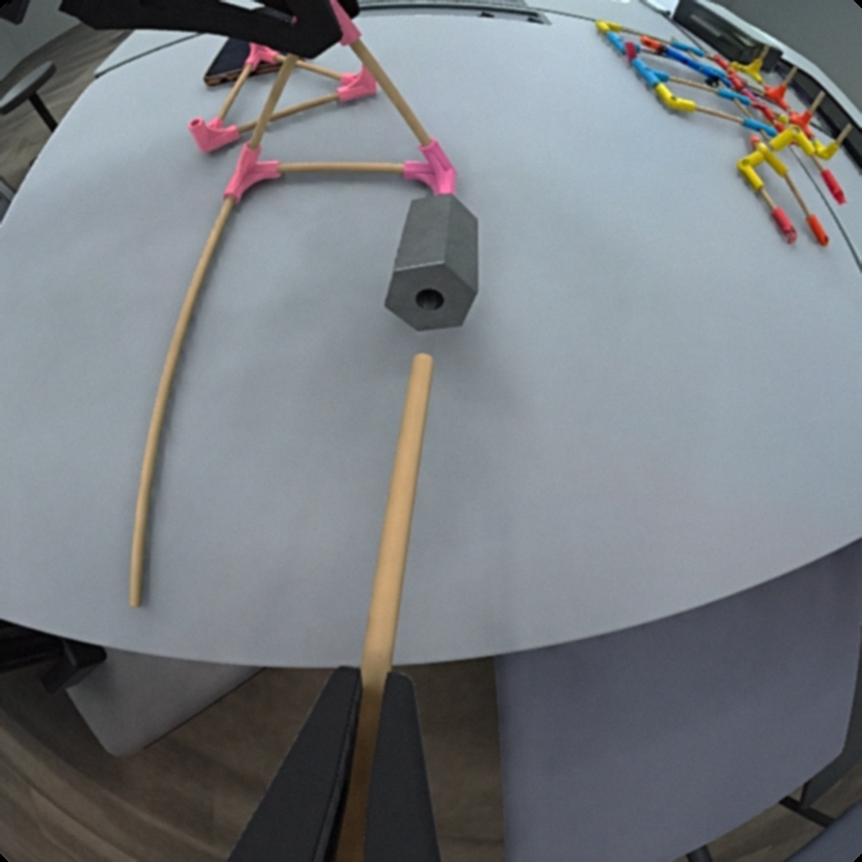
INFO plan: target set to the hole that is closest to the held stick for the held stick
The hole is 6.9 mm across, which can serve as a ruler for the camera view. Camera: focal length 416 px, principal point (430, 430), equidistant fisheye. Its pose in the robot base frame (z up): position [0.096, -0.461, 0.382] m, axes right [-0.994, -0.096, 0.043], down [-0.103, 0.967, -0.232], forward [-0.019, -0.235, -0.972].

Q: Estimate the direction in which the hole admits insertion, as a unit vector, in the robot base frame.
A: [0.00, -0.95, -0.31]

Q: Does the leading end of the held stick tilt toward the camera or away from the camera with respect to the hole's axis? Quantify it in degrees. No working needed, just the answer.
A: 0°

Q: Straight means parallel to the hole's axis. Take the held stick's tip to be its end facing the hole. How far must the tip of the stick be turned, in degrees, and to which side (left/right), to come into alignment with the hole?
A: 2 degrees, left

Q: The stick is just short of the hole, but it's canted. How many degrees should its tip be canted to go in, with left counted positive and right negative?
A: +2°

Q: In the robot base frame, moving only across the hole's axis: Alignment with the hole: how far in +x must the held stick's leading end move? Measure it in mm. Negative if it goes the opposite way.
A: 0.2

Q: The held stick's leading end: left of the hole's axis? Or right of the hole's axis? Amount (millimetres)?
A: right, 0.3 mm

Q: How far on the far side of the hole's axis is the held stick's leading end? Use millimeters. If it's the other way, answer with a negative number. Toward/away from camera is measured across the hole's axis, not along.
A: 3.1

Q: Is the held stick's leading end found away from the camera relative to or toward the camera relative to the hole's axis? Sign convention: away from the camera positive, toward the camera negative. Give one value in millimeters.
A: 3.1

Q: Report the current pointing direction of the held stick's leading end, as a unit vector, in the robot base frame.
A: [-0.03, -0.95, -0.31]

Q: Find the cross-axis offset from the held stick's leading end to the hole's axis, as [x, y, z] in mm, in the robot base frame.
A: [0.2, -1.0, 3.0]

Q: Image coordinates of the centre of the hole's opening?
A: (429, 299)

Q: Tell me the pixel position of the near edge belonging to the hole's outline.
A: (431, 288)

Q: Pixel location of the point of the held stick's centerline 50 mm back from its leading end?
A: (386, 598)

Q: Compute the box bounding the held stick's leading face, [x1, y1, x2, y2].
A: [413, 352, 434, 367]

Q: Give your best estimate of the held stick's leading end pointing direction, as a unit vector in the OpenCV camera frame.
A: [0.11, -0.84, 0.52]

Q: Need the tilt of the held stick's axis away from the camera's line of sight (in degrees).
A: 49°

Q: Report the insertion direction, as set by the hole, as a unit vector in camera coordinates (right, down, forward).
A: [0.08, -0.85, 0.52]

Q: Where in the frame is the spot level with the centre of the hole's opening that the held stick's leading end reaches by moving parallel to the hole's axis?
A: (429, 309)

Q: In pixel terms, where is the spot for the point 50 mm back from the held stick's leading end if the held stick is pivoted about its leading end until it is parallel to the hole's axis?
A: (396, 599)
